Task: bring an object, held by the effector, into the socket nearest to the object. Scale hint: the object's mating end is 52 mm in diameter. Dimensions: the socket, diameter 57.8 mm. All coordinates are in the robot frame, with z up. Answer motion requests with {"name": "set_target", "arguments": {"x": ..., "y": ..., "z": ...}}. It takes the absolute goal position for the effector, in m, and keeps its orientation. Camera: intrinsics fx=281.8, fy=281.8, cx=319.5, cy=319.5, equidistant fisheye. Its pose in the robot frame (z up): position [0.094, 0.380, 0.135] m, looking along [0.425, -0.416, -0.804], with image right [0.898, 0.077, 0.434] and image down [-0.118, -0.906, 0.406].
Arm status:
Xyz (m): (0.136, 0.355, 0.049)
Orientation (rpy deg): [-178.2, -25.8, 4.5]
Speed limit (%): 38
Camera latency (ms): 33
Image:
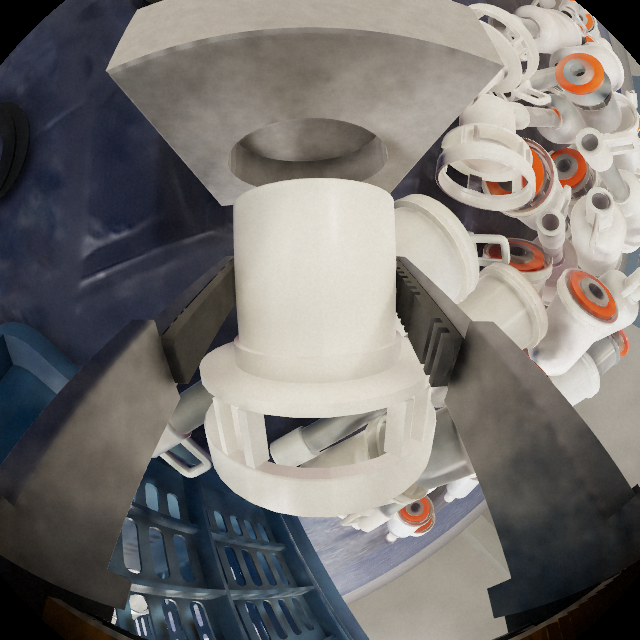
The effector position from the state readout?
(0.136, 0.355, 0.049)

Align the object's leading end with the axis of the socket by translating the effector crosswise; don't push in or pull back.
{"name": "set_target", "arguments": {"x": 0.137, "y": 0.353, "z": 0.044}}
